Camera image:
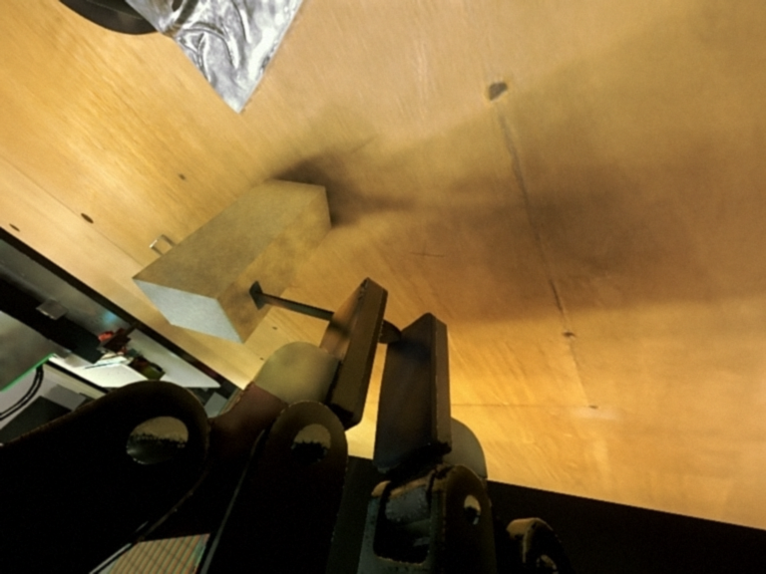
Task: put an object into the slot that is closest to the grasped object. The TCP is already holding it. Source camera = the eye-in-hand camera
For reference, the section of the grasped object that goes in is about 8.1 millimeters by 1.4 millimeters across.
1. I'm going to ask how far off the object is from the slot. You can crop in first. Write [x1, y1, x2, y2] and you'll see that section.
[240, 230, 360, 350]
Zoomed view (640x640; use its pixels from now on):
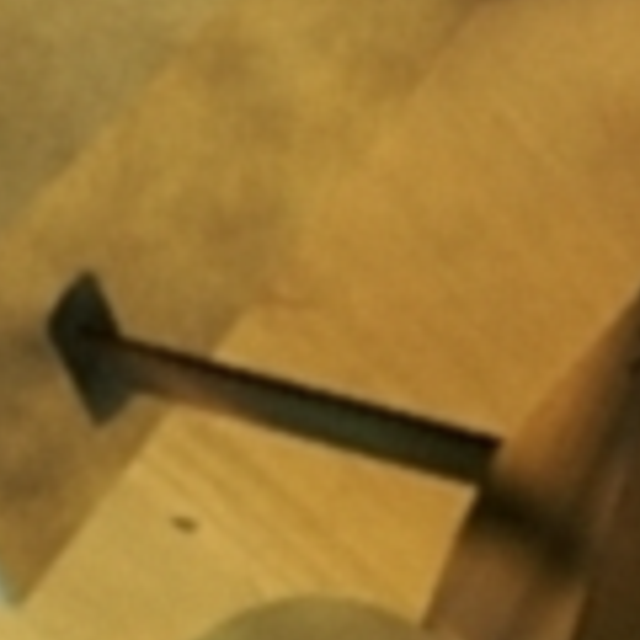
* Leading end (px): (98, 357)
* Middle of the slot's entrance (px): (95, 353)
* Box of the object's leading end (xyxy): [67, 322, 130, 387]
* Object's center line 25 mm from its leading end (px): (414, 447)
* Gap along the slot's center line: 2.0 mm
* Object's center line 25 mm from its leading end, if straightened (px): (431, 435)
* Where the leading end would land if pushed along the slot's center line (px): (73, 351)

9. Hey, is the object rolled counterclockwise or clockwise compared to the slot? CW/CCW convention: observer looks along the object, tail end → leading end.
Counterclockwise

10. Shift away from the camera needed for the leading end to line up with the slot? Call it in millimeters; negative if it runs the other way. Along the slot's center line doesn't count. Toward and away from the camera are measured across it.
2.4

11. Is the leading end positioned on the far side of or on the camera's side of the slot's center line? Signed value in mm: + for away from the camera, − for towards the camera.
-2.4

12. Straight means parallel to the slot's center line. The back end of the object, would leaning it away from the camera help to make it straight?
Yes
